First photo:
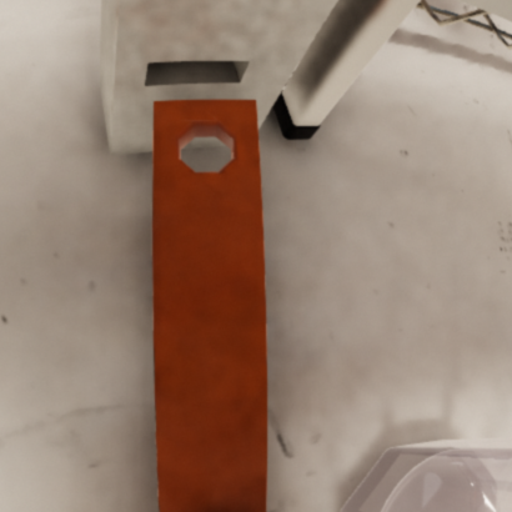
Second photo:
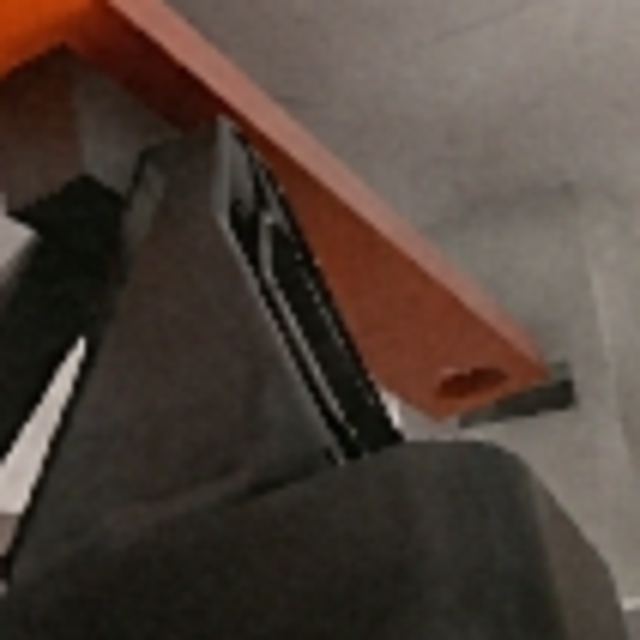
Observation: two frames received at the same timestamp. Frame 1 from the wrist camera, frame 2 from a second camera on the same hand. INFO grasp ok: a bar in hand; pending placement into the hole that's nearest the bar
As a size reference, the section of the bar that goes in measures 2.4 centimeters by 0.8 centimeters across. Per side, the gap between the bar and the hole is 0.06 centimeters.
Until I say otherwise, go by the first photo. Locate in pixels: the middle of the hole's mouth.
[196, 72]
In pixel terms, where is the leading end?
[204, 107]
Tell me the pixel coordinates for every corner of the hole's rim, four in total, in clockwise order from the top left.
[148, 62], [249, 61], [240, 82], [144, 86]
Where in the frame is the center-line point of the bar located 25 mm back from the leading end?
[207, 200]
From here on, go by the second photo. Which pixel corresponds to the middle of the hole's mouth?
[513, 395]
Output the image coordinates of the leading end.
[486, 381]
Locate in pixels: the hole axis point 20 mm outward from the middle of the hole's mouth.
[464, 384]
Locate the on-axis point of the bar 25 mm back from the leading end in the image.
[439, 346]
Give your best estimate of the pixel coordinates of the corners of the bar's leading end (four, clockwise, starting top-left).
[424, 385], [537, 339], [552, 377], [436, 423]
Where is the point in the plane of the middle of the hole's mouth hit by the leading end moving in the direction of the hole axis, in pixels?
[510, 387]
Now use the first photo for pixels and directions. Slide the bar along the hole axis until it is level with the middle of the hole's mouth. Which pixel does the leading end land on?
[196, 76]
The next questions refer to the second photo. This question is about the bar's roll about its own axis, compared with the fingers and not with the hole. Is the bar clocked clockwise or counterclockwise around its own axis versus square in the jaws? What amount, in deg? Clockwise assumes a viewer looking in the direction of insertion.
0.6 degrees counterclockwise
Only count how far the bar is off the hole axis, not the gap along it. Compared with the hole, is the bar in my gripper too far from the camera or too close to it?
It's too far from the camera.
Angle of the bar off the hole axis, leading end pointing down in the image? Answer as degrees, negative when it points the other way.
9.1
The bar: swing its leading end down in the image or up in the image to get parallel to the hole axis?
up
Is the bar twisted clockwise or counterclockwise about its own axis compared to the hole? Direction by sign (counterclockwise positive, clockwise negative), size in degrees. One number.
12.0
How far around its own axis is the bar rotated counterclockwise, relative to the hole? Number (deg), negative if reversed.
12.0
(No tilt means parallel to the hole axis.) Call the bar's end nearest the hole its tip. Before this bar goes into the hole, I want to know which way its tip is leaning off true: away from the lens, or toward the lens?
Away from the lens
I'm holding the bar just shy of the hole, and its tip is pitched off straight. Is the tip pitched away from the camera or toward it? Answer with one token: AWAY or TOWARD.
AWAY
